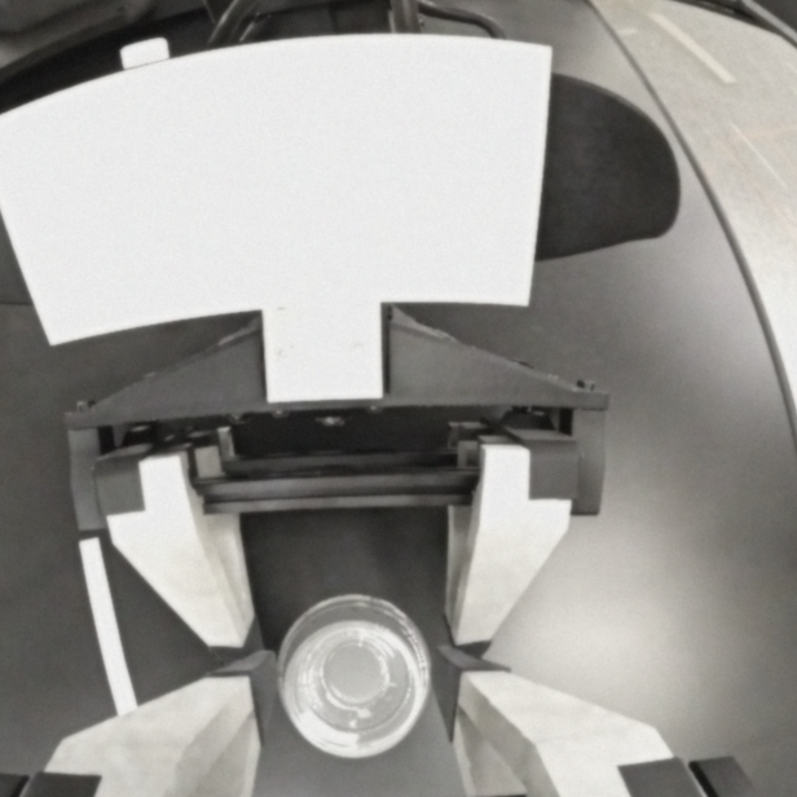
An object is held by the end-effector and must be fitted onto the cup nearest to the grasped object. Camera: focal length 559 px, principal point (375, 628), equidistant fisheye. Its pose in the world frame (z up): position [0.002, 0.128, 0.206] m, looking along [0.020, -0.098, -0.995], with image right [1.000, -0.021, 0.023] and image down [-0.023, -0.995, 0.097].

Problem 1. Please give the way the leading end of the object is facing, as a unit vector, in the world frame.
[-0.02, -0.04, -1.00]

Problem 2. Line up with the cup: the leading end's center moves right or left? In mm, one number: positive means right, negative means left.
0
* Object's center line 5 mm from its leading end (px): (354, 677)
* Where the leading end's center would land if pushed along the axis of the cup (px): (354, 672)
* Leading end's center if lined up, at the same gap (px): (353, 694)

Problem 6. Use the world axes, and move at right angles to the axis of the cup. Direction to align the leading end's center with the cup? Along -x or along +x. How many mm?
0 mm
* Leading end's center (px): (354, 675)

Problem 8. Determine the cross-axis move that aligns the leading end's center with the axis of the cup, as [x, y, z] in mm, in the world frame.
[-0.3, -5.9, 0.0]

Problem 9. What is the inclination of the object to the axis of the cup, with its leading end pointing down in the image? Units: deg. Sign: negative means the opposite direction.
+3

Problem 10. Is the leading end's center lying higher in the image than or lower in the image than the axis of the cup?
Higher
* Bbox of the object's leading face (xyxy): [277, 595, 431, 751]
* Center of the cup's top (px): (353, 691)
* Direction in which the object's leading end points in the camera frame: [-0.04, -0.05, 1.00]
